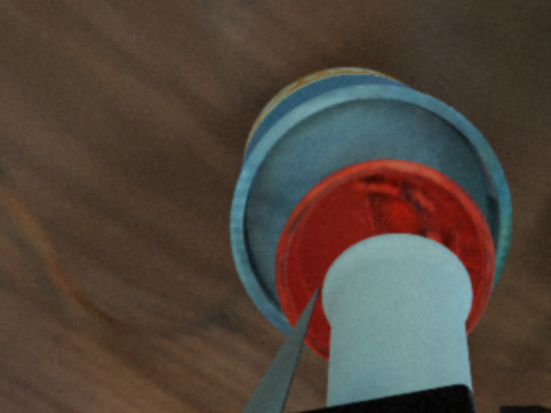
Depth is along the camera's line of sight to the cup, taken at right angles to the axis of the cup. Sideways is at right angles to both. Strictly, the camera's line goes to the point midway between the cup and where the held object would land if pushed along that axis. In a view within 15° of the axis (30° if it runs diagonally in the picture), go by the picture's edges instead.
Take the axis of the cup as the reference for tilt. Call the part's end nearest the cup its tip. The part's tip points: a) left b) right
b
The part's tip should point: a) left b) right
a
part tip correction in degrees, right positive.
-13.6
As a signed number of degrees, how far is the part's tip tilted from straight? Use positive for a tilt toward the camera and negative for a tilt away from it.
+17.4°
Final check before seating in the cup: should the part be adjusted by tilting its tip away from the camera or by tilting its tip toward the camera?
It should be adjusted by tilting its tip 17.4° away from the camera.
